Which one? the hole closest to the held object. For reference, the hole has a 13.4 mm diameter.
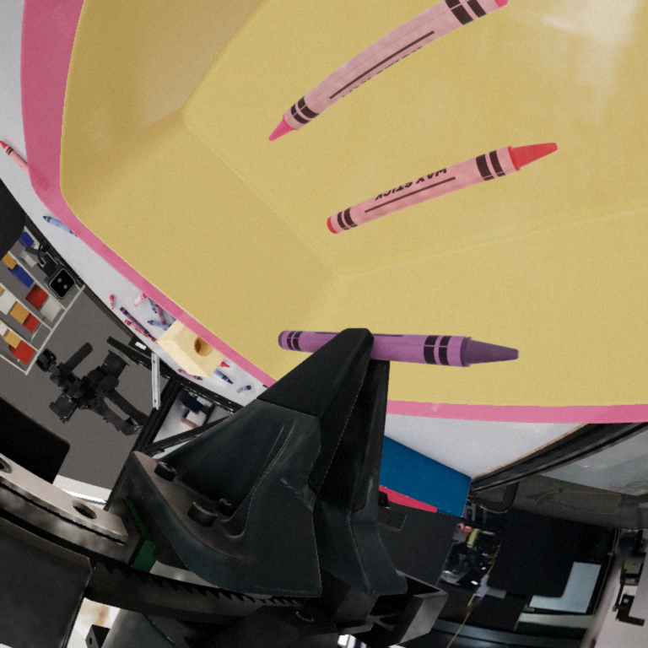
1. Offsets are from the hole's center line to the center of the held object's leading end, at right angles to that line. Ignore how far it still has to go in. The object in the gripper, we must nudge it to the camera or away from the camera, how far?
To the camera, 2.1 mm.
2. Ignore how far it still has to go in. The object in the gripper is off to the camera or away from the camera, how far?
Away from the camera, 2.1 mm.
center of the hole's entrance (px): (204, 345)
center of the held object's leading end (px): (285, 339)
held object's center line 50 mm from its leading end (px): (381, 346)
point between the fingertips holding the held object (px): (364, 340)
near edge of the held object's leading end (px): (277, 340)
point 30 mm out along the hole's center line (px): (224, 344)
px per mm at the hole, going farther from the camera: 1.5
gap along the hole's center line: 84.4 mm
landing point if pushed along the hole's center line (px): (207, 344)
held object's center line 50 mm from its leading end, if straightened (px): (380, 333)
